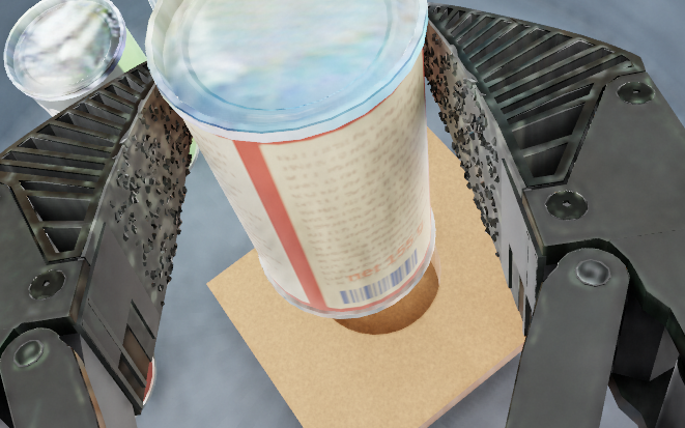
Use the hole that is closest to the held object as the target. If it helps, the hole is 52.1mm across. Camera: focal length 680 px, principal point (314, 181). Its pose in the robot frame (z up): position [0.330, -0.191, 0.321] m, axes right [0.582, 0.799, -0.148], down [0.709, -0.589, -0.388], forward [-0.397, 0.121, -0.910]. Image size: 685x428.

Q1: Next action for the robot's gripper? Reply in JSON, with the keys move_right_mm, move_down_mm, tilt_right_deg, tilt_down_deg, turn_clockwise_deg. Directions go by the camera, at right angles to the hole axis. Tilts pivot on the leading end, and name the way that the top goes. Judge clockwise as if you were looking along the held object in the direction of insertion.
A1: {"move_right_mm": 3.5, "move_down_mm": -12.2, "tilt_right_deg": 1, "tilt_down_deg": 8, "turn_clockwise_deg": 0}
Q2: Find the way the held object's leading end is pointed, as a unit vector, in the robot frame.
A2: [0.13, -0.07, -0.99]
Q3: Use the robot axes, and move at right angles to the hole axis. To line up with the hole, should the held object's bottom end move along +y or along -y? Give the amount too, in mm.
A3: +y, 10 mm
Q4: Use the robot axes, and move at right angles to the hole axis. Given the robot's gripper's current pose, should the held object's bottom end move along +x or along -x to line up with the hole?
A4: -x
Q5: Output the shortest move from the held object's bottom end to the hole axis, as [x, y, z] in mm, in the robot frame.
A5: [-7.8, 10.0, 0.0]
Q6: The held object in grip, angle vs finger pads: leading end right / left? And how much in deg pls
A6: 0°
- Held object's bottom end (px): (345, 234)
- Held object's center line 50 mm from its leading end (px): (316, 134)
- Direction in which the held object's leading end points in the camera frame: [0.17, 0.51, 0.84]
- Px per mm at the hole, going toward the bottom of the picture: 2.4
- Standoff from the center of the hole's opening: 81 mm
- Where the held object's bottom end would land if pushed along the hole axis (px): (367, 299)
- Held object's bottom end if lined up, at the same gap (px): (356, 193)
